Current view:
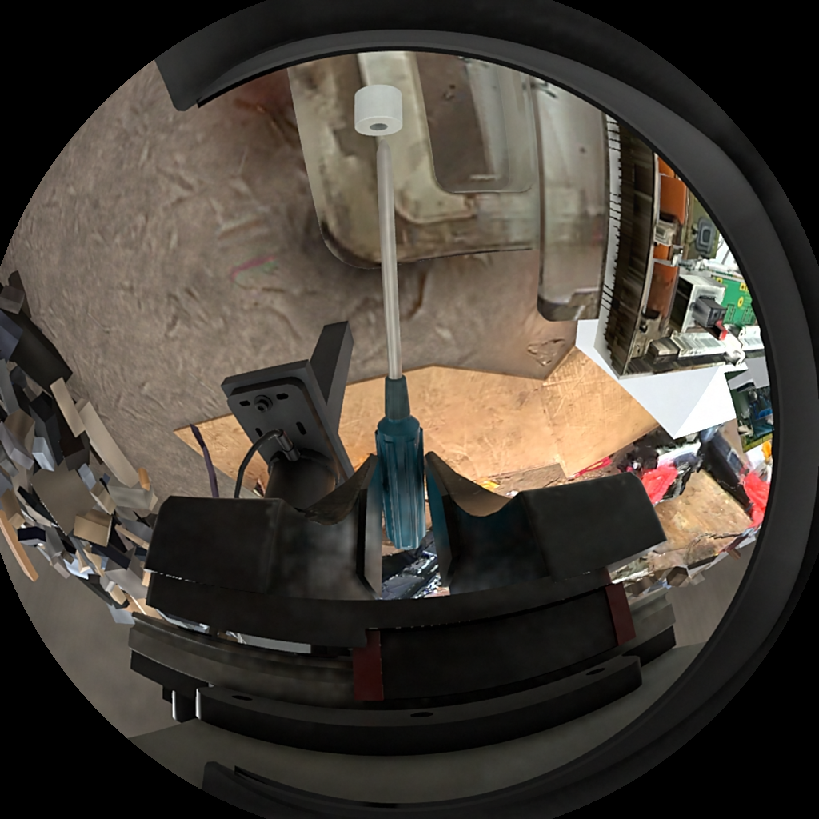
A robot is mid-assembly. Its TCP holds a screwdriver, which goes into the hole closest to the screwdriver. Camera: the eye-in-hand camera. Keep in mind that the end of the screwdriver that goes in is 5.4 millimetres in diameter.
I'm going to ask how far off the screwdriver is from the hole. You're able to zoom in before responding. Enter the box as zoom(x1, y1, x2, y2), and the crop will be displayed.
zoom(310, 70, 450, 210)
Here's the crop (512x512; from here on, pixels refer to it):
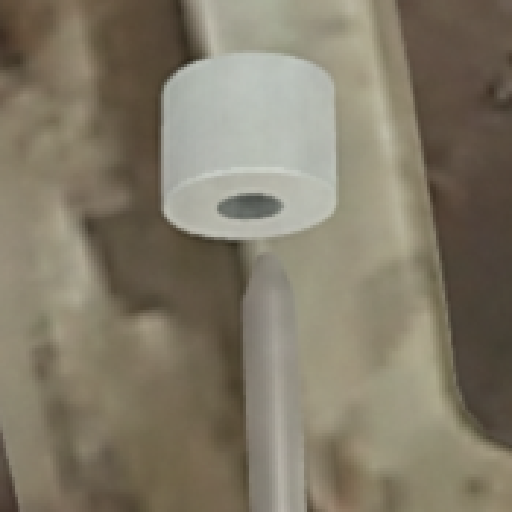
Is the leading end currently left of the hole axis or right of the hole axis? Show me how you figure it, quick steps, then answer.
Leading end at (267, 251), hole at (250, 207)
Gap along the axis ≈ 10.1 mm
Pushed straight in, it lands at (265, 173)
Its miss has a component of 16.4 px right
Scale that way ≈ 9.73 px/mm
Offset = 16.4 / 9.73 = 1.7 mm
Answer: right
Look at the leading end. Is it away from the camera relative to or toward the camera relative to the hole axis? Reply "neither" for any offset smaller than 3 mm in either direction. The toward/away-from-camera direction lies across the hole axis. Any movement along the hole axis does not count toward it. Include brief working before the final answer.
Leading end at (267, 251), hole at (250, 207)
Gap along the axis ≈ 10.1 mm
Pushed straight in, it lands at (265, 173)
Its miss has a component of 33.5 px toward the camera
Scale that way ≈ 3.86 px/mm
Offset = 33.5 / 3.86 = 8.7 mm
Answer: toward
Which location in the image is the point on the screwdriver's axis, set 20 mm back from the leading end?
(273, 423)
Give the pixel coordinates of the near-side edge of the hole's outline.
(249, 193)
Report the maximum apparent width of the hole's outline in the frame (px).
68 px
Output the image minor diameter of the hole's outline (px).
26 px
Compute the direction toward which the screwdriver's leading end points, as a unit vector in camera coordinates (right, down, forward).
[-0.04, -0.89, -0.46]
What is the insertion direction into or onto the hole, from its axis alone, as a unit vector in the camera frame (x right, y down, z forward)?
[-0.03, -0.89, -0.46]
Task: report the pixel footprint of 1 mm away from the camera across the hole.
3.6
